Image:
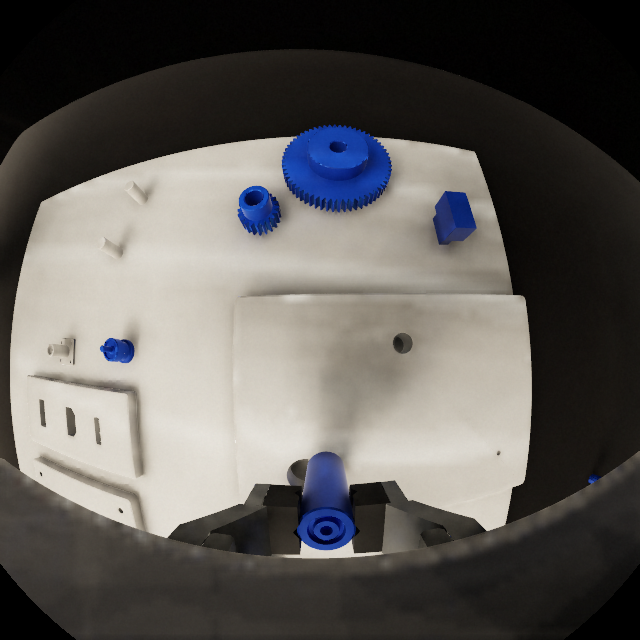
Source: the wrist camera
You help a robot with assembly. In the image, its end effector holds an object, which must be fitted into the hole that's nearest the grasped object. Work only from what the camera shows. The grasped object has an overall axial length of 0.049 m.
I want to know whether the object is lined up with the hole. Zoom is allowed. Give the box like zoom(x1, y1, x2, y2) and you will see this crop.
zoom(240, 410, 370, 540)
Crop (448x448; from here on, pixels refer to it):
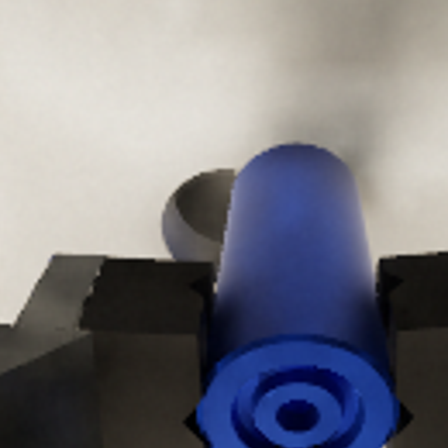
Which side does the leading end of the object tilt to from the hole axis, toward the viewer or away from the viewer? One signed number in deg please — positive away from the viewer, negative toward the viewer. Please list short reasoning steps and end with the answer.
Leading end at [295, 199]
30 mm back along its center line: [296, 309]
If it were straight, that would be at [300, 304]
The difference has a component of 4.4 px away from the viewer
At about 8.54 px/mm, that's 4.4 / 8.54 = 0.5 mm
Its back end leans asin(0.5 / 30) = 1° that way, so its leading end points toward the viewer
Final answer: -1
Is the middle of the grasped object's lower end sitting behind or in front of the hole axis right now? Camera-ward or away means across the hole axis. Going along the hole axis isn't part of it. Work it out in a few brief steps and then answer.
Leading end at [295, 199], hole at [227, 228]
Gap along the axis ≈ 0.3 mm
Pushed straight in, it lands at [295, 198]
Its miss has a component of 33.5 px toward the viewer
Scale that way ≈ 6.94 px/mm
Offset = 33.5 / 6.94 = 4.8 mm
Final answer: in front
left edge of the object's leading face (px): [231, 195]
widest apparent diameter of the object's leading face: 127 px
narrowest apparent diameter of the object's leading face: 112 px
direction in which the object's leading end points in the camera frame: [0.02, 0.14, 0.99]
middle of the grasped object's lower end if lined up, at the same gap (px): [227, 229]
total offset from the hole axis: 9.7 mm
